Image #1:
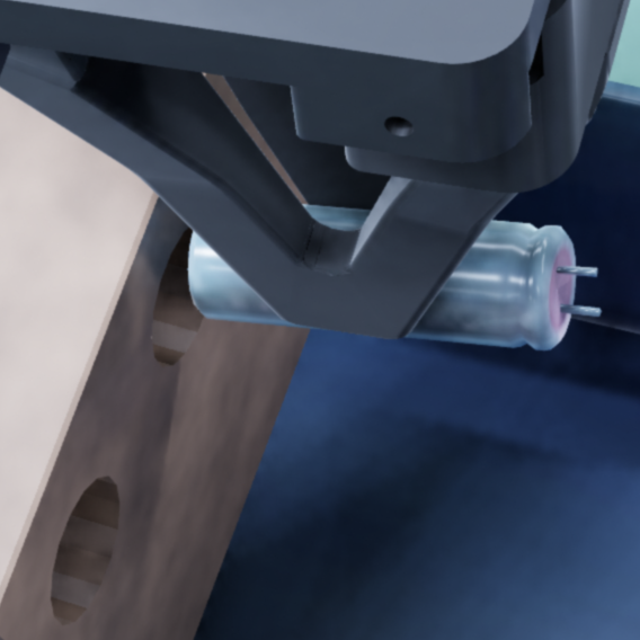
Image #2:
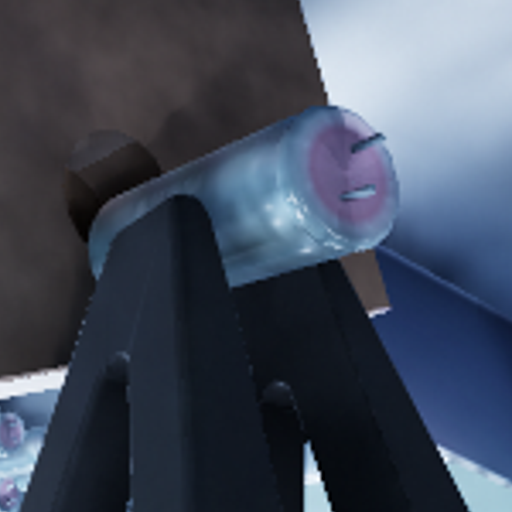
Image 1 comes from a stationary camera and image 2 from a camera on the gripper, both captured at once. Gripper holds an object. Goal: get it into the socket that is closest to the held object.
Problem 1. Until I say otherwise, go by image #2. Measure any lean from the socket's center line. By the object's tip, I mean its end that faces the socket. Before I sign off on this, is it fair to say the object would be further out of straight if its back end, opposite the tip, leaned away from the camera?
No
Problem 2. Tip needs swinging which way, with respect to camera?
Toward the camera.
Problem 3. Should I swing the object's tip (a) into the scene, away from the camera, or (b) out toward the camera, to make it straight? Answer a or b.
b
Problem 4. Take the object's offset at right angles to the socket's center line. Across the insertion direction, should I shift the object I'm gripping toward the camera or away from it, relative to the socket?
I should shift it away from the camera.
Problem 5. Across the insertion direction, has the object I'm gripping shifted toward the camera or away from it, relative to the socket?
It has shifted toward the camera.
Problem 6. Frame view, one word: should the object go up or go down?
up
